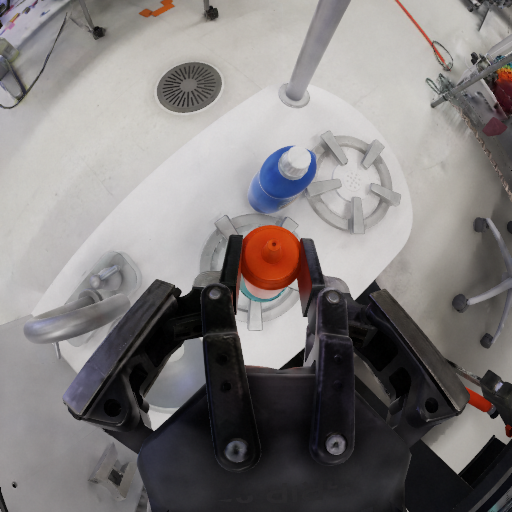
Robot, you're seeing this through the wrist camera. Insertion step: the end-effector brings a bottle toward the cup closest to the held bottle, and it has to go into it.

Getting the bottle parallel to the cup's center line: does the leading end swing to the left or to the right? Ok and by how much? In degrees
Left, 5 degrees
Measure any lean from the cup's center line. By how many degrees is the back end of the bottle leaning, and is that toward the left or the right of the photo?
5°, toward the left.
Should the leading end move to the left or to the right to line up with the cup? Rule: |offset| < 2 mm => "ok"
ok
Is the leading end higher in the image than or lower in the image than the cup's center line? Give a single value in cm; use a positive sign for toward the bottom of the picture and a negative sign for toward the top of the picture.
0.02
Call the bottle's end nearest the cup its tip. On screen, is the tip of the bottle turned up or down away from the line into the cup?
down
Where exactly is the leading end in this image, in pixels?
(264, 278)
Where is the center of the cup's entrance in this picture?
(263, 276)
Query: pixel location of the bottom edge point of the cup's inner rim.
(263, 301)
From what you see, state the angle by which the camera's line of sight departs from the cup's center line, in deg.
10 degrees
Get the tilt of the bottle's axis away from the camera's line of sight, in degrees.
8 degrees
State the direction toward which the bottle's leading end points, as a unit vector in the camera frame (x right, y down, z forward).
[0.00, 0.22, 0.98]
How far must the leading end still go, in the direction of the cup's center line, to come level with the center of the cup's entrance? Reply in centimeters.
Hard to tell when looking along the axis: about 0.00 to 2.00 cm. A look from the side would settle it.
